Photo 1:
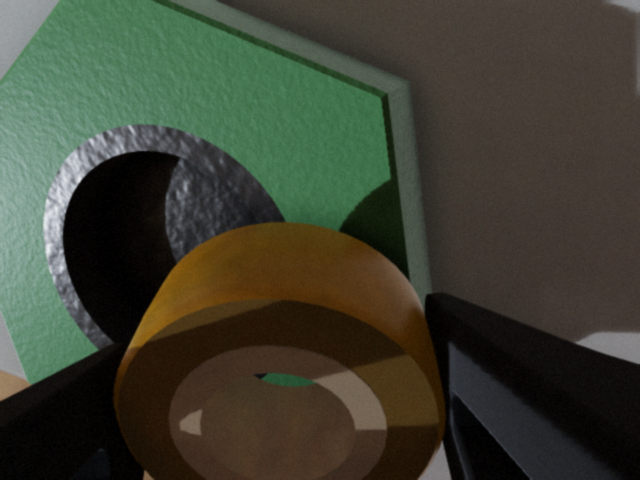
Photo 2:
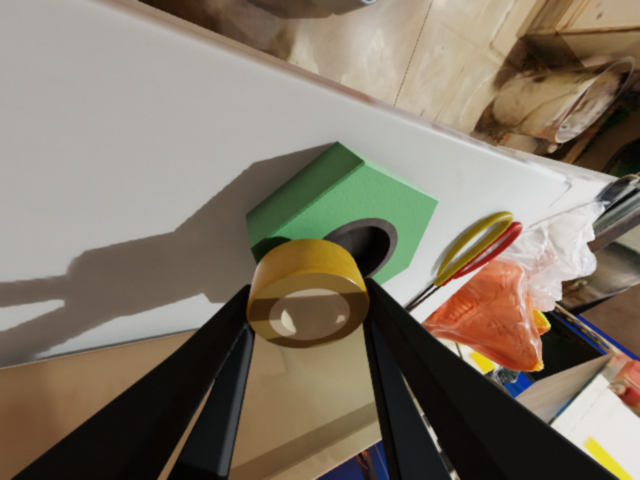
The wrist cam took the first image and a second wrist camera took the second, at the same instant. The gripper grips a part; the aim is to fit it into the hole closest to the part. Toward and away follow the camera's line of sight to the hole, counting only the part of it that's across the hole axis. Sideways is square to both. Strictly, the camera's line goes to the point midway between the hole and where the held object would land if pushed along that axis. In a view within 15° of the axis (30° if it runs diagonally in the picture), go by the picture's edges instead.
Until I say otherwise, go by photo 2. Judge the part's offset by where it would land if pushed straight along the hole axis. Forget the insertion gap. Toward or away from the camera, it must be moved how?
Away from the camera
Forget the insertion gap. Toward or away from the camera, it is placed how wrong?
Too much toward the camera
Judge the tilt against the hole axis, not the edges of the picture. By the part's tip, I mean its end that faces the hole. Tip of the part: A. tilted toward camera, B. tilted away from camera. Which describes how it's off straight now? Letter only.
B
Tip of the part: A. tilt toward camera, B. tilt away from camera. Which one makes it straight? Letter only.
A
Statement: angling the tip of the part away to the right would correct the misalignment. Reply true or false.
false
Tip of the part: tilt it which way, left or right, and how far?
9° to the left
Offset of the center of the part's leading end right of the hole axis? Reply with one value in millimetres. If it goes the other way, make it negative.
-22.6
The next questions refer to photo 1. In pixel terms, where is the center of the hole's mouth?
[165, 271]
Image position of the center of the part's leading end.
[290, 339]
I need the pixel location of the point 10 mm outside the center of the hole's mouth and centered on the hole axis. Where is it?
[132, 295]
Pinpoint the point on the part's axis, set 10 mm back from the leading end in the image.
[284, 384]
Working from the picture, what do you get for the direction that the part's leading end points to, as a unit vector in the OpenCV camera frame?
[0.04, -0.48, 0.88]
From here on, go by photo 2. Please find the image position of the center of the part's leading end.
[307, 279]
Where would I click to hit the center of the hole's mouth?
[352, 260]
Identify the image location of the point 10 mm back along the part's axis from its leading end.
[308, 297]
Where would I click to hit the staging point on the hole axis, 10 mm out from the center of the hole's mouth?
[361, 275]
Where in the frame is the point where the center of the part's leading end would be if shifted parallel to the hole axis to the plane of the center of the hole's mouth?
[301, 264]
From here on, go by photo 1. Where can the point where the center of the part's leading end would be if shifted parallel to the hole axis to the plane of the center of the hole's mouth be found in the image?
[307, 314]
